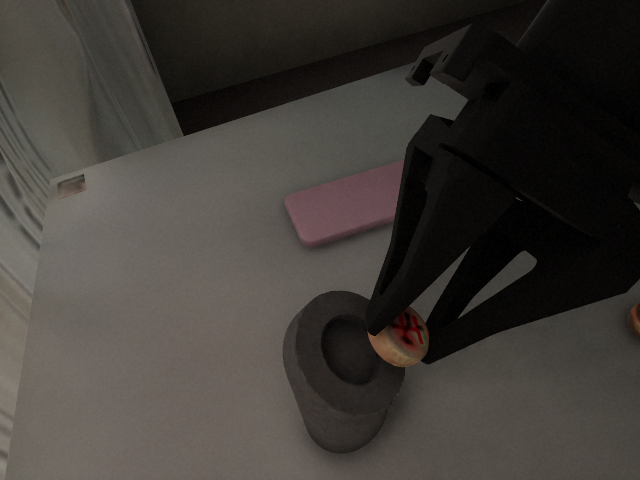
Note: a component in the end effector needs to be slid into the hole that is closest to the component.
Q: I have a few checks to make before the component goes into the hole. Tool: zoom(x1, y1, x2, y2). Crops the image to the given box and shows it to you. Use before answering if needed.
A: zoom(280, 240, 470, 430)
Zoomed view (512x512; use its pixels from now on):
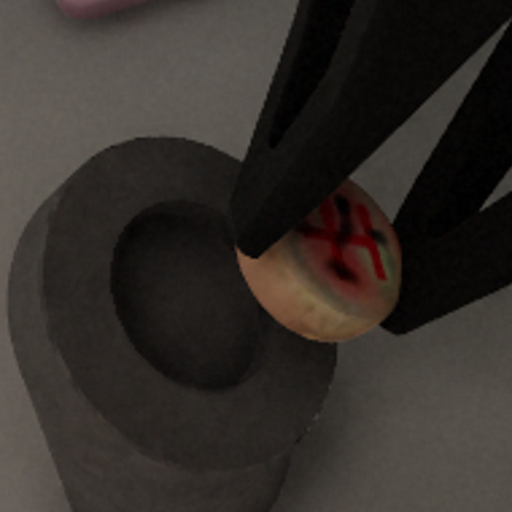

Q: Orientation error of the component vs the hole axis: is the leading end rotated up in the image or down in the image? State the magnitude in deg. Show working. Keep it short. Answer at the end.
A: Leading end at x=300, y=265
10 mm back along its center line: x=338, y=236
If it were straight, that would be at x=338, y=243
The difference has a component of 5.6 px up in the image
At about 6.88 px/mm, that's 5.6 / 6.88 = 0.8 mm
Its back end leans asin(0.8 / 10) = 5° that way, so its leading end points down in the image
Answer: Down, 5 deg

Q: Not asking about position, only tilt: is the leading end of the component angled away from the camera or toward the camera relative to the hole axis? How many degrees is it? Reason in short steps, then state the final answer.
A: If it were straight, the component would be seen about 40° from end-on
It's seen about 46° from end-on
Its back end leans 46 - 40 = 6° away from the camera, so its leading end points toward the camera
Answer: Toward, 6 deg

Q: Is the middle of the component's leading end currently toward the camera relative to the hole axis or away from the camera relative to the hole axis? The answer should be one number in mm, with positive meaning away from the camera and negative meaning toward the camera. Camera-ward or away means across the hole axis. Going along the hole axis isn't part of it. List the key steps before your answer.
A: Leading end at x=300, y=265, hole at x=197, y=291
Gap along the axis ≈ 11.5 mm
Pushed straight in, it lands at x=261, y=287
Its miss has a component of 57.5 px away from the camera
Scale that way ≈ 4.91 px/mm
Offset = 57.5 / 4.91 = 11.7 mm
Answer: 11.7

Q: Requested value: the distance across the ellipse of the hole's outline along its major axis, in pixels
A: 199 px

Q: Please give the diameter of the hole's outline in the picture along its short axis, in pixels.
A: 157 px

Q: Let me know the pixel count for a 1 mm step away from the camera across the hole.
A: 5.1

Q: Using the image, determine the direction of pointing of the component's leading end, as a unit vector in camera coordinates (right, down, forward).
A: [-0.46, 0.59, 0.66]

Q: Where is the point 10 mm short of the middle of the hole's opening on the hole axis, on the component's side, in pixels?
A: x=229, y=271

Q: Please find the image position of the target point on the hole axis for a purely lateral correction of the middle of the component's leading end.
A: x=234, y=268
